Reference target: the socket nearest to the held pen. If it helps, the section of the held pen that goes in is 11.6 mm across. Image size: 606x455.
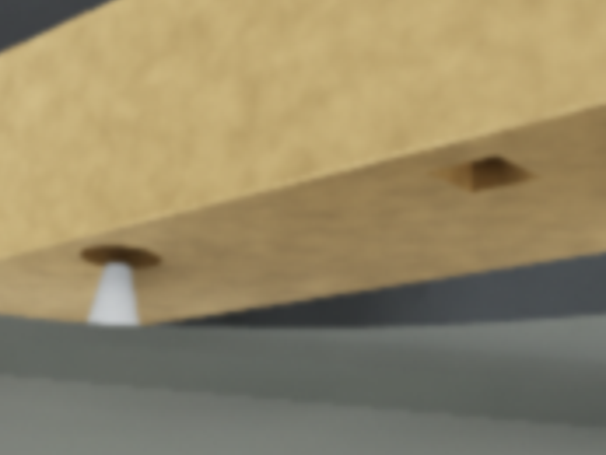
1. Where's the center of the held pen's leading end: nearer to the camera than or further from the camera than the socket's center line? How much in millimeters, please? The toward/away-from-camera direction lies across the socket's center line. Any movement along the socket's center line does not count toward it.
Further, 3.4 mm
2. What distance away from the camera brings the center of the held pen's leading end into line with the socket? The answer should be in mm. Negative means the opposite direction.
-3.4
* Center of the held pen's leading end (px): [117, 265]
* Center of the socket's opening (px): [120, 257]
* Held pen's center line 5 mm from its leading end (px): [115, 297]
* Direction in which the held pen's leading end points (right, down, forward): [0.10, -0.97, 0.21]
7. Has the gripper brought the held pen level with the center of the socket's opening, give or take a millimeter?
Yes
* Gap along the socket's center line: 0.3 mm
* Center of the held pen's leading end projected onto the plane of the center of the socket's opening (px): [118, 263]
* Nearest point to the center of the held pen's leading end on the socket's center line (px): [120, 259]
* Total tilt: 1°
